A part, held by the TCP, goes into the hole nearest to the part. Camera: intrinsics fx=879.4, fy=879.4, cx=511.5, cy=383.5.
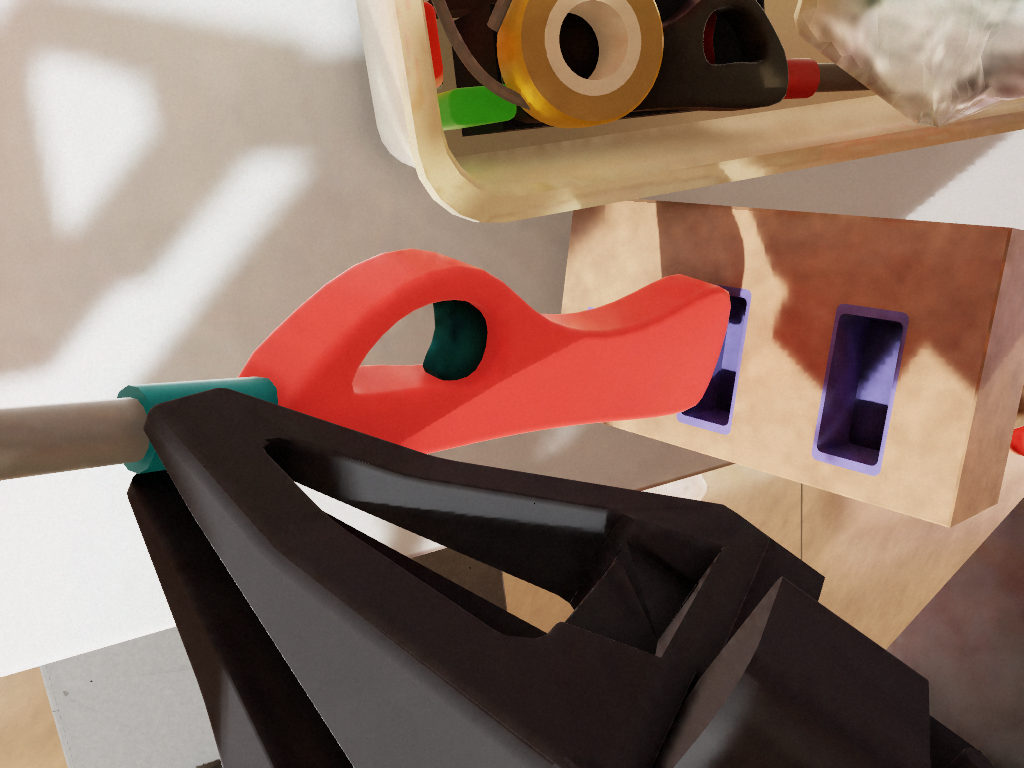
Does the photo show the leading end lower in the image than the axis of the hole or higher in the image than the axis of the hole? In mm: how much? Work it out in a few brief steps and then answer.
Leading end at (699, 341), hole at (712, 358)
Gap along the axis ≈ 6.0 mm
Pushed straight in, it lands at (710, 341)
Its miss has a component of 17.1 px up in the image
Scale that way ≈ 3.5 px/mm
Offset = 17.1 / 3.5 = 4.9 mm
So: 4.9 mm higher
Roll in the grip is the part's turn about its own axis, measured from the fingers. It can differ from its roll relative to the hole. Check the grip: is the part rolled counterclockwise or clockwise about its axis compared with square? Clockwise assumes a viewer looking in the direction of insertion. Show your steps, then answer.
Across its leading end, its midline runs from (689, 376) to (710, 306)
Square in the fingers, that would run from (680, 371) to (718, 310)
So it's rolled about 16° counterclockwise
So: Counterclockwise
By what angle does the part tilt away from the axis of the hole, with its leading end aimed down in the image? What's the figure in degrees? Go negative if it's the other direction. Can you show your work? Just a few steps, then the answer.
Leading end at (699, 341)
50 mm back along its center line: (600, 348)
If it were straight, that would be at (586, 346)
The difference has a component of 2.6 px down in the image
At about 4.2 px/mm, that's 2.6 / 4.2 = 0.6 mm
Its tail end leans asin(0.6 / 50) = 1° that way, so its leading end points up in the image
So: -1
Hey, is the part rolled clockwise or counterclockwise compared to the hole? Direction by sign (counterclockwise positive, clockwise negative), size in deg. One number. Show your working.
Across its leading end, its midline runs from (689, 376) to (710, 306)
Matched to the hole, that would run from (694, 378) to (705, 304)
So it's rolled about 8° clockwise
So: -8
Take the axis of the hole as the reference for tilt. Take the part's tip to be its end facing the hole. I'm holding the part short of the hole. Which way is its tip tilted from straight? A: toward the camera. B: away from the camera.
B
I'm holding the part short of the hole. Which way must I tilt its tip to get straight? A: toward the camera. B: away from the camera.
A
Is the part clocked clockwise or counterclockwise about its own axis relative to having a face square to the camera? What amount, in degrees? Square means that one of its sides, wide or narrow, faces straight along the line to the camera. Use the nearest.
22 degrees clockwise
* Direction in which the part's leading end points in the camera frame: [0.63, -0.07, 0.77]
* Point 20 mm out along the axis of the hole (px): (672, 361)
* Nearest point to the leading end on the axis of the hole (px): (701, 359)
